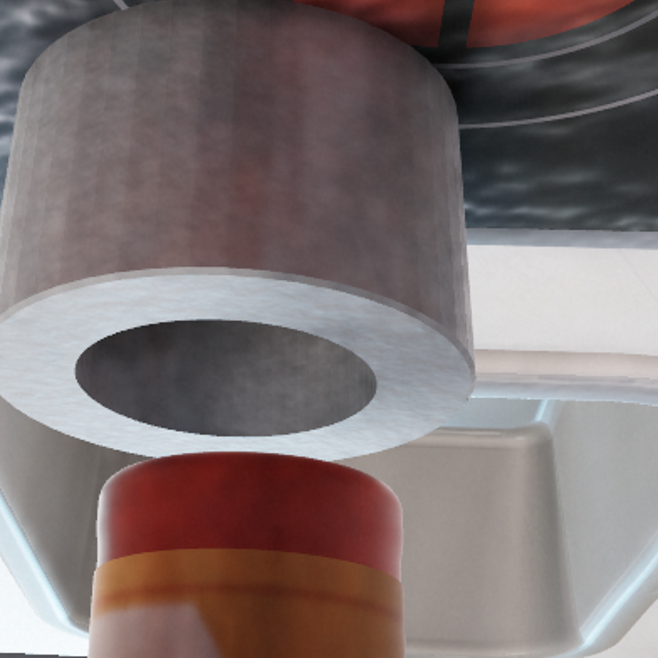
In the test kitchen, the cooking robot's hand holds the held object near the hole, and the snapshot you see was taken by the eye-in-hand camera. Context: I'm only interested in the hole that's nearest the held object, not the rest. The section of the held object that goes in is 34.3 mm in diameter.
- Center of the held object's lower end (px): (250, 487)
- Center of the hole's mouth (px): (225, 383)
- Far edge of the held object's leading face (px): (248, 524)
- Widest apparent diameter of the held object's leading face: 294 px
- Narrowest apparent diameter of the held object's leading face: 81 px
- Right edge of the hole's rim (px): (377, 390)
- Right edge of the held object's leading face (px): (399, 494)
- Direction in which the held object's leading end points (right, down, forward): [0.05, -0.83, 0.56]
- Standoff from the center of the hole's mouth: 14 mm
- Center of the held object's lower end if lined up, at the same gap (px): (220, 496)

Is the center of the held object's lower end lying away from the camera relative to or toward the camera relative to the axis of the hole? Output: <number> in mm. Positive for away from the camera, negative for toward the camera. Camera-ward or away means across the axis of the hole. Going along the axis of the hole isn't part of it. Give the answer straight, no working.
-4

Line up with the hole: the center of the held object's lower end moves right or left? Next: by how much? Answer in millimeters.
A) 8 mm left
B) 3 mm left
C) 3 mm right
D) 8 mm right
B

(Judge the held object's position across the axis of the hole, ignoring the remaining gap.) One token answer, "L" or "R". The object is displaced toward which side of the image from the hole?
R

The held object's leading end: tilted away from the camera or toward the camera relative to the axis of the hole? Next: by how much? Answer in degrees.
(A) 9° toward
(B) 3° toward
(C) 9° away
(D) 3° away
B

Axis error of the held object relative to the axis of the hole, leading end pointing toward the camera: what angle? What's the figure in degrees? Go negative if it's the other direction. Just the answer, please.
3
